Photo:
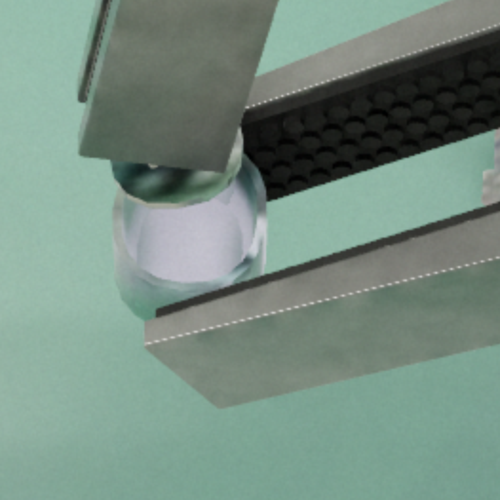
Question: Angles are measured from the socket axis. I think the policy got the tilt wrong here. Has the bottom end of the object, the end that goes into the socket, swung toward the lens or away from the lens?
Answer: toward
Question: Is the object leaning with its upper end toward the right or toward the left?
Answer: Its upper end is leaning toward the left.
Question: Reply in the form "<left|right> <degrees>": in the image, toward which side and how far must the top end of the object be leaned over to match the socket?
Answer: right 8
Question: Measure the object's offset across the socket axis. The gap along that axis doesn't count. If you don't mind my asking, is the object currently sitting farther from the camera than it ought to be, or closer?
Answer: farther
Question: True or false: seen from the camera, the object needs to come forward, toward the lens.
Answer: True
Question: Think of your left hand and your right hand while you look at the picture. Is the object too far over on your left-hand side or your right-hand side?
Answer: It's too far over on the left-hand side.
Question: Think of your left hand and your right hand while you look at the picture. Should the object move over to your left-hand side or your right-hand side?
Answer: It should move over to the right-hand side.
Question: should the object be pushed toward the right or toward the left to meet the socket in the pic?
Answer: toward the right
